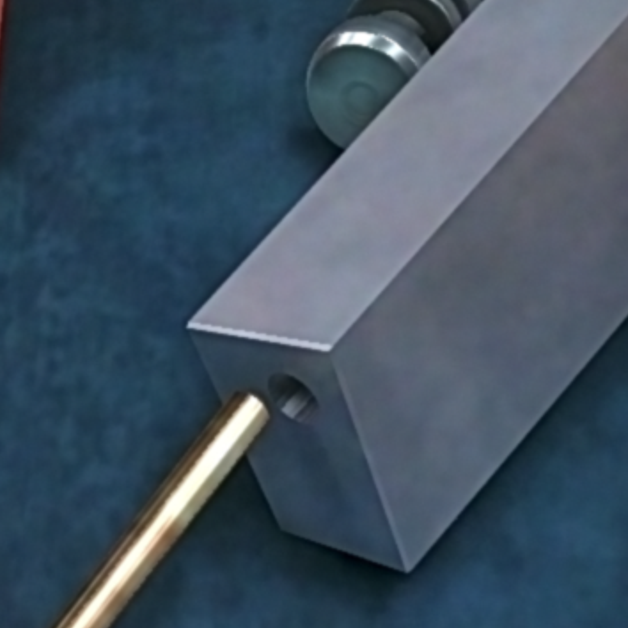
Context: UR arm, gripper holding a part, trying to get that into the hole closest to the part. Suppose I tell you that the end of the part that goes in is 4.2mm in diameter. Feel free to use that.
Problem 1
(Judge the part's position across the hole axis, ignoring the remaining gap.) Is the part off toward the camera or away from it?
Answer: toward

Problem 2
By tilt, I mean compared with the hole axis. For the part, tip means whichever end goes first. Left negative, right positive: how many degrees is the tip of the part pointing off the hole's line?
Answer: -4°

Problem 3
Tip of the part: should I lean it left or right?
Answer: Right.

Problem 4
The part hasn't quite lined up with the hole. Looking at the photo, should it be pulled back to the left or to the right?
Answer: It should be pulled back to the right.

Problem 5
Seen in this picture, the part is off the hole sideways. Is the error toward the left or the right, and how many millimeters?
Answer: Toward the left, 2.5 mm
